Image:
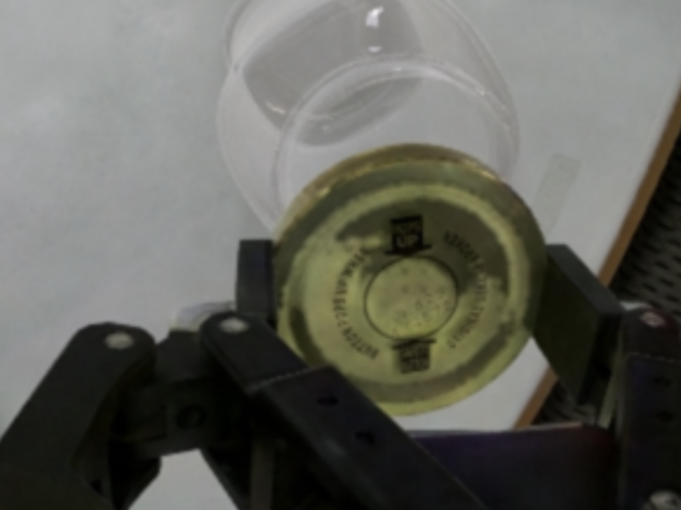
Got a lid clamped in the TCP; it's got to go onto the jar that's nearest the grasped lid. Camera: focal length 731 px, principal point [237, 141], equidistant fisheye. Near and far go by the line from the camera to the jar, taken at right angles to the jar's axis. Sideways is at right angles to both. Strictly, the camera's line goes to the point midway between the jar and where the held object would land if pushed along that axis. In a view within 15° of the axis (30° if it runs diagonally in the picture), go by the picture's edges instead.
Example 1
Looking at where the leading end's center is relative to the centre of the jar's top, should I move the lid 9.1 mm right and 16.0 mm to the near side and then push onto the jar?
Not yet. Tilt the lid's back end 4 deg to the far side, pivoting on its leading end. Then make that move, and slide it straight on.

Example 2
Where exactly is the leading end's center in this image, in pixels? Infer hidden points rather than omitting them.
[402, 278]

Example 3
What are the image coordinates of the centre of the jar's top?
[407, 195]

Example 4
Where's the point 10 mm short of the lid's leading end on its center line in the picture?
[410, 298]

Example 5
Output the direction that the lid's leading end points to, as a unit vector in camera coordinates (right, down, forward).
[0.03, -0.27, 0.96]

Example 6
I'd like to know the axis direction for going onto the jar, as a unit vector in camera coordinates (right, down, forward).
[0.00, -0.33, 0.94]

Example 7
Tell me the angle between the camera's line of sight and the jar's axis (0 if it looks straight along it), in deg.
27 deg

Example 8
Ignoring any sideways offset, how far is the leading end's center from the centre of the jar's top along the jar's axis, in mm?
6.3 mm

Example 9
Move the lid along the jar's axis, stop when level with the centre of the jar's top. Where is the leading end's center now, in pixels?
[397, 265]

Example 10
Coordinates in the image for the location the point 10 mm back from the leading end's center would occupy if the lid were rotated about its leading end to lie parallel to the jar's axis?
[411, 300]
